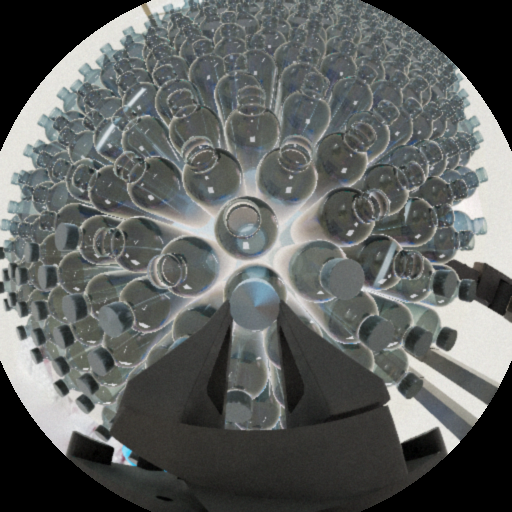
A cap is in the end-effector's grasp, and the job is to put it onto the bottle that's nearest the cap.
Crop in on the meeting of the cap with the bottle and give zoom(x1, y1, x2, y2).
zoom(190, 240, 310, 360)
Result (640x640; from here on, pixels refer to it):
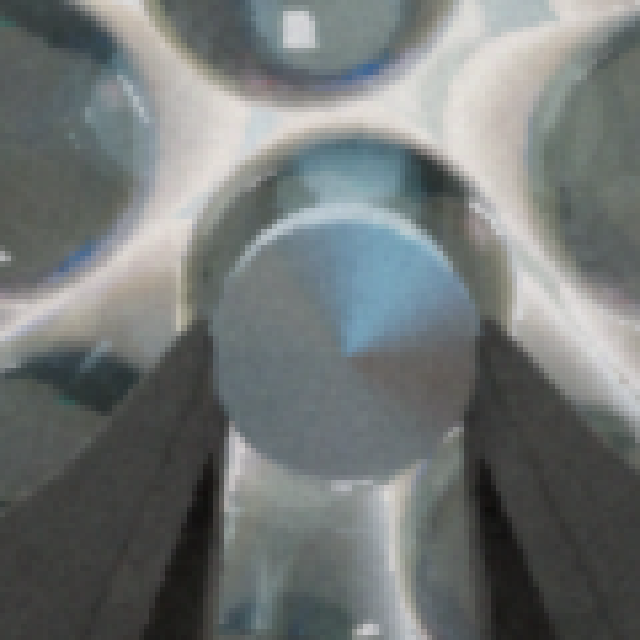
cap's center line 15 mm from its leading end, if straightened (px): [343, 356]
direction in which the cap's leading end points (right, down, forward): [-0.01, 0.01, 1.00]
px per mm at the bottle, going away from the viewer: 7.6
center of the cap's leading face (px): [344, 320]
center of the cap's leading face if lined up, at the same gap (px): [345, 414]
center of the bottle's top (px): [345, 402]
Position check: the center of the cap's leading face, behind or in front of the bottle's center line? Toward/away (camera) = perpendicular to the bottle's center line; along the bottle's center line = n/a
in front
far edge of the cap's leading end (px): [341, 433]
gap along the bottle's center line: 4.6 mm
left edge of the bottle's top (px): [245, 398]
